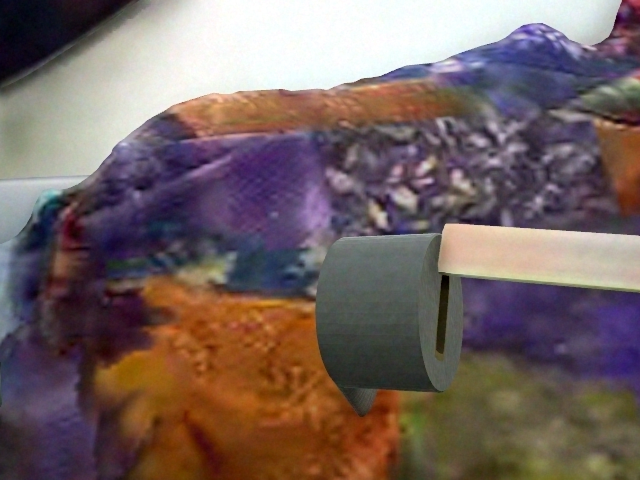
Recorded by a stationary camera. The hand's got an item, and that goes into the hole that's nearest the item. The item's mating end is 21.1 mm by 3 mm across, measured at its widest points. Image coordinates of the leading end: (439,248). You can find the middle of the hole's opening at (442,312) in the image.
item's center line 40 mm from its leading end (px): (574,258)
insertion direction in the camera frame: [-0.90, 0.04, 0.44]
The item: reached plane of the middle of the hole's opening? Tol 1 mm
yes
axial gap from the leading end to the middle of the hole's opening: 1 mm
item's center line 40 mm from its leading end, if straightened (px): (574,243)
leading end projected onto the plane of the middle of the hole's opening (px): (436,248)
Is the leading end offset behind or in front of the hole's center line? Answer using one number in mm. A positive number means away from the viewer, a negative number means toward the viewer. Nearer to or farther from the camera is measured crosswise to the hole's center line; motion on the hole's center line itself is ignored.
-6
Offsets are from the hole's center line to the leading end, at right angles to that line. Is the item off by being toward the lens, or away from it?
Toward the lens, 6 mm.
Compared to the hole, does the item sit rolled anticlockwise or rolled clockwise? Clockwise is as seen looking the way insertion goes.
clockwise
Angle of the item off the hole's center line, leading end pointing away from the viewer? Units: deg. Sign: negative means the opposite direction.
-8.6
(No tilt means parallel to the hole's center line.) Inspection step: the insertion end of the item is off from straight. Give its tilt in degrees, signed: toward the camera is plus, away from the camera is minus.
8.6°
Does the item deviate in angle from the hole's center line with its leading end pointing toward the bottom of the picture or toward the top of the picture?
up
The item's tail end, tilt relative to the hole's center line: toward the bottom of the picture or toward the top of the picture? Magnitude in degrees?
down, 6.0°
